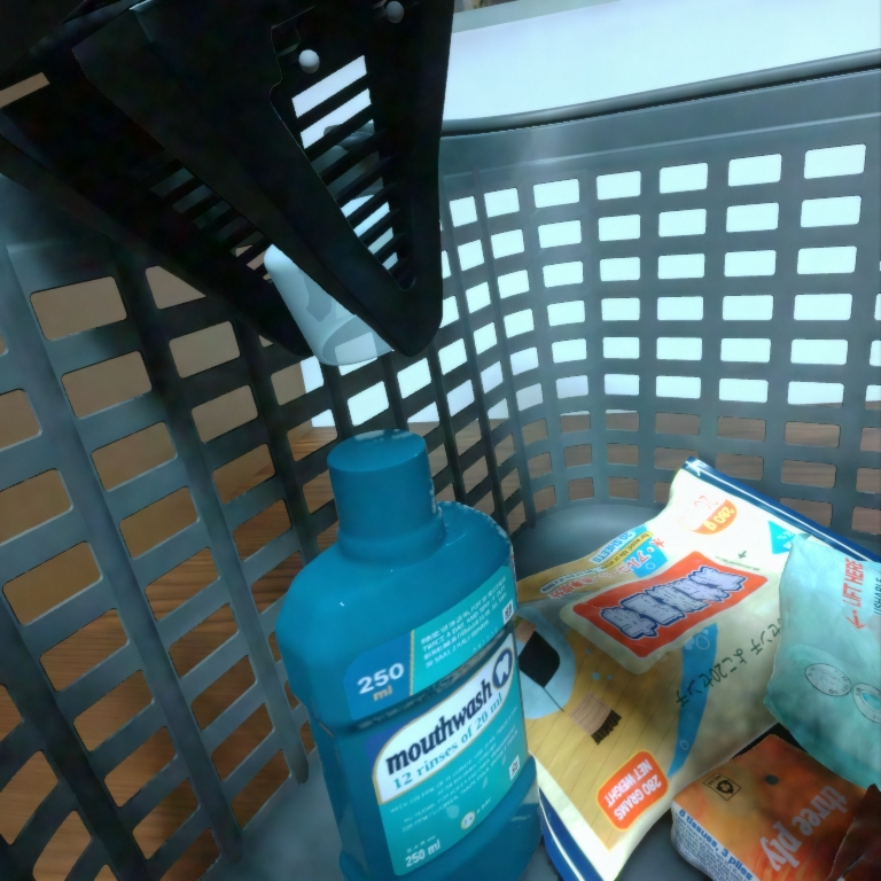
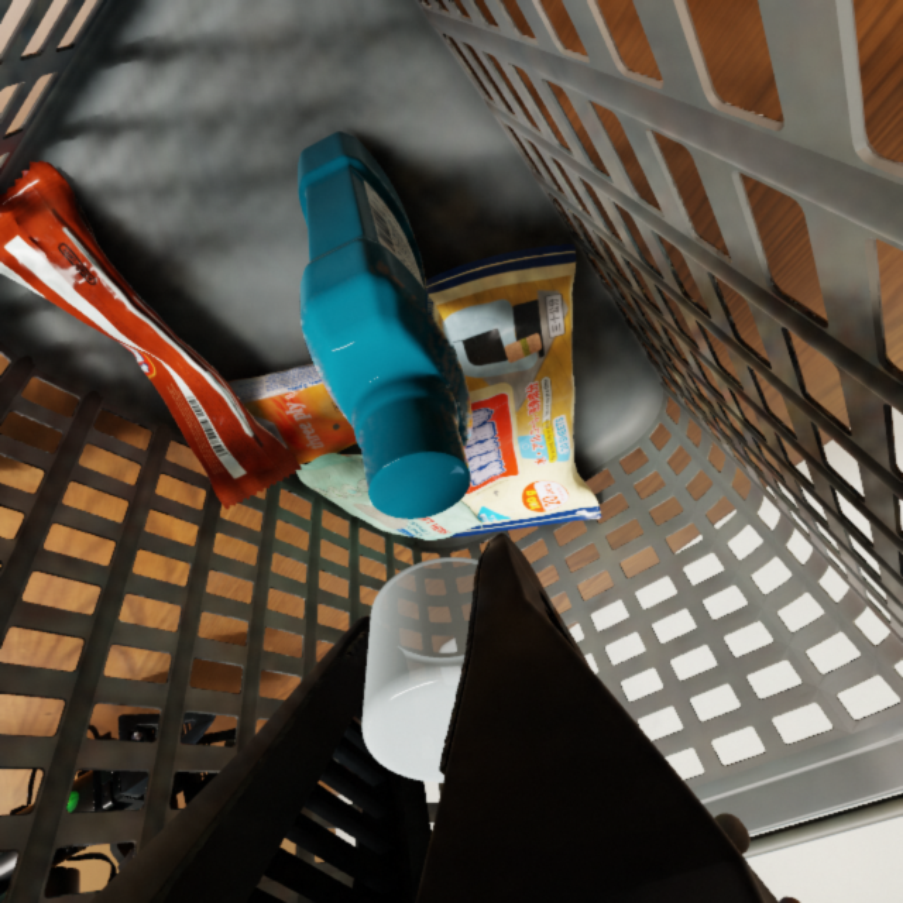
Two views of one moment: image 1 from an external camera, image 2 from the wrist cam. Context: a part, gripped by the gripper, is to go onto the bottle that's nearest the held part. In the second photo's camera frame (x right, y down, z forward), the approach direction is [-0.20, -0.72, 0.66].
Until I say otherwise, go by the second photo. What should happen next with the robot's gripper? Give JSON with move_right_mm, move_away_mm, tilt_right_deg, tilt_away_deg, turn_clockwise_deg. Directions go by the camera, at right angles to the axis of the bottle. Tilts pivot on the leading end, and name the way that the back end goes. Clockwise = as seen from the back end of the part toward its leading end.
{"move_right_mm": -0.1, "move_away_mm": -5.8, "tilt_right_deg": 5, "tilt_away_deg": 17, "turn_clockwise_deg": 0}
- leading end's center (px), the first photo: (377,328)
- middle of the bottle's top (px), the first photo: (375,446)
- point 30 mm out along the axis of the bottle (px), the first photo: (354,332)
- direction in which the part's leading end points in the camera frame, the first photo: [0.36, 0.77, 0.53]
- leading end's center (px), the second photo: (448,612)
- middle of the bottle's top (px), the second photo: (421,491)
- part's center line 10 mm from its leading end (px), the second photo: (451,651)
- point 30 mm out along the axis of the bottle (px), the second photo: (445,602)
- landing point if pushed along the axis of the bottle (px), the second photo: (424,504)
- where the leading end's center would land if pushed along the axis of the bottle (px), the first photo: (396,440)
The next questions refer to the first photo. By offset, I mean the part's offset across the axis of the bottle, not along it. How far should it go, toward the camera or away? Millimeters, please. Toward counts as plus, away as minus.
+1.8 mm
